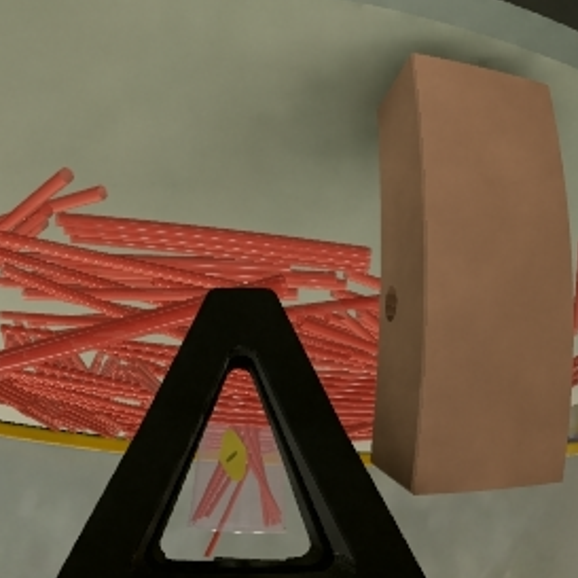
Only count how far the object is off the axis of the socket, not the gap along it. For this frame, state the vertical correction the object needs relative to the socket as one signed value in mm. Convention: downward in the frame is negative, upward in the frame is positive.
-2.7 mm
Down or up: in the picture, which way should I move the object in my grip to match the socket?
down
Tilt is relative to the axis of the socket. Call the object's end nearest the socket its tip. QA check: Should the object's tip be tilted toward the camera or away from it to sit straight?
The tip should be tilted 9° toward the camera.
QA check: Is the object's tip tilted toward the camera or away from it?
The tip is tilted 9° away from the camera.
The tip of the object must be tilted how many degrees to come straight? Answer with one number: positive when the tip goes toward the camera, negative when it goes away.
+9°
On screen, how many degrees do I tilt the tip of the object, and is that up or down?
19°, down
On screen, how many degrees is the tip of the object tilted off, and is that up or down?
19°, up
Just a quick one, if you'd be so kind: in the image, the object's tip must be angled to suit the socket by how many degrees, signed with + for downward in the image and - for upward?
+19°
